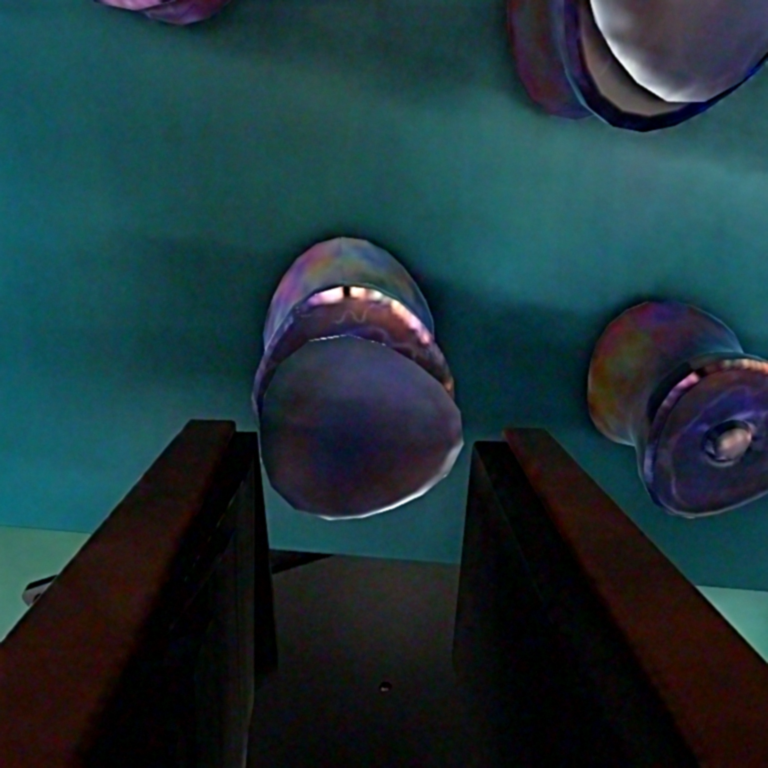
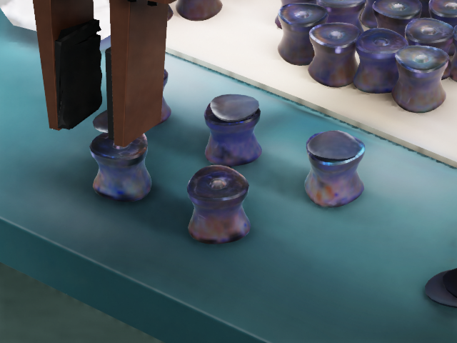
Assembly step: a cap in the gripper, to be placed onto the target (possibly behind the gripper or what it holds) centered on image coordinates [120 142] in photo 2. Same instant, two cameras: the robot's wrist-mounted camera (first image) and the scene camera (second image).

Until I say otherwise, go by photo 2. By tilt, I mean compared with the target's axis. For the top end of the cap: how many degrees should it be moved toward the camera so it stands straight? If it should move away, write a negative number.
+4°

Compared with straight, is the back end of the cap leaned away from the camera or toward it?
Away from the camera

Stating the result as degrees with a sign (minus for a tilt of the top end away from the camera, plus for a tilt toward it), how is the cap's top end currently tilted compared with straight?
-4°
